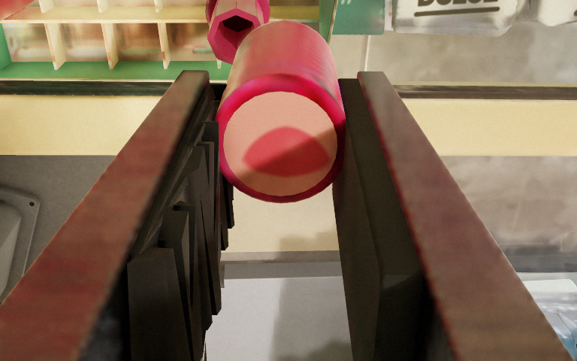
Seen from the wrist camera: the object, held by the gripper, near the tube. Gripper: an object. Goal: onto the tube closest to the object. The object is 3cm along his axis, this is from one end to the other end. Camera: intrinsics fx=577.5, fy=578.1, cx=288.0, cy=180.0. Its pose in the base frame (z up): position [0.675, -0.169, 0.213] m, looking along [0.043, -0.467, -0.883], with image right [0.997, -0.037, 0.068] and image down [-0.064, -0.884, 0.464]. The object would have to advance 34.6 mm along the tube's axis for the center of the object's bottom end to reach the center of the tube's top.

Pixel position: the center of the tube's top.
[236, 38]
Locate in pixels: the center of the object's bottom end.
[284, 71]
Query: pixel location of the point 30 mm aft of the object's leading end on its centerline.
[280, 145]
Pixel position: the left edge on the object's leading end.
[233, 70]
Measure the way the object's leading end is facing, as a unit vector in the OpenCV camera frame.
[0.01, -0.47, 0.88]
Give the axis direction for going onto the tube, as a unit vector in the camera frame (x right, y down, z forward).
[-0.07, -0.46, 0.88]
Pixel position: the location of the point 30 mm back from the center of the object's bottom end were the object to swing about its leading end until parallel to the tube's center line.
[299, 144]
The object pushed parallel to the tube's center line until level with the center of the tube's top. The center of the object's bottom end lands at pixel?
[274, 24]
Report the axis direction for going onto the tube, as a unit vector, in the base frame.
[0.00, 0.00, -1.00]
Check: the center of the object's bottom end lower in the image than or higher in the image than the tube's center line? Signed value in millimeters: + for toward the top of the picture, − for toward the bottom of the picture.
2.9
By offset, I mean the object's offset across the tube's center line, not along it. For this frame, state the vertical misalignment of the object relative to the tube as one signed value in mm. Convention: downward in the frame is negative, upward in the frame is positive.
+2.9 mm
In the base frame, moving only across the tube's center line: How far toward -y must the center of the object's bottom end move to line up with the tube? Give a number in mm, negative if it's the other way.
2.6
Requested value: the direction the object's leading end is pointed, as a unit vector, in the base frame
[0.08, 0.00, -1.00]
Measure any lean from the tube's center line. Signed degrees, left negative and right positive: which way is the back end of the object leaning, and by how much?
-4°
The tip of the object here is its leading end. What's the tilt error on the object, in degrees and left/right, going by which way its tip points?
4° right
